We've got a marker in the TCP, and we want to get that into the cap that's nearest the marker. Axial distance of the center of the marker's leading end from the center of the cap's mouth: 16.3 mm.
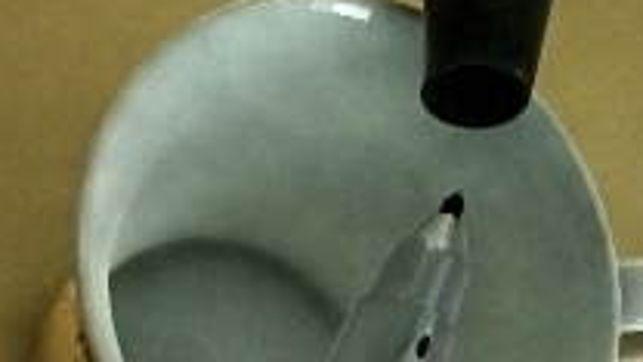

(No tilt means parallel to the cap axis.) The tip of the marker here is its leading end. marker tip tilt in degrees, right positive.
10
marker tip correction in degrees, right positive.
-10
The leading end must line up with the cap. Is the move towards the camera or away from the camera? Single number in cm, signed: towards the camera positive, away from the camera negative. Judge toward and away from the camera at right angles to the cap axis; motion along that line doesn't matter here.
-0.19
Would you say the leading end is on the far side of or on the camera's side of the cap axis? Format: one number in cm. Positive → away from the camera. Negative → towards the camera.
-0.19
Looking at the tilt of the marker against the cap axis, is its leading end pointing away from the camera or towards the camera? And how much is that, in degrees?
7° away
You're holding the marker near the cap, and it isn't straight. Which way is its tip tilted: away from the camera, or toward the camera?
away
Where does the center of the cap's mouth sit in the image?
[474, 96]
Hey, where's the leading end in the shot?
[461, 188]
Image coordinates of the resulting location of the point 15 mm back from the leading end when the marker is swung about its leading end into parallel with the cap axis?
[440, 282]
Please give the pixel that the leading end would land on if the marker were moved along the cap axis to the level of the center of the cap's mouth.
[482, 89]
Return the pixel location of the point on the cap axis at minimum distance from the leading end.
[453, 194]
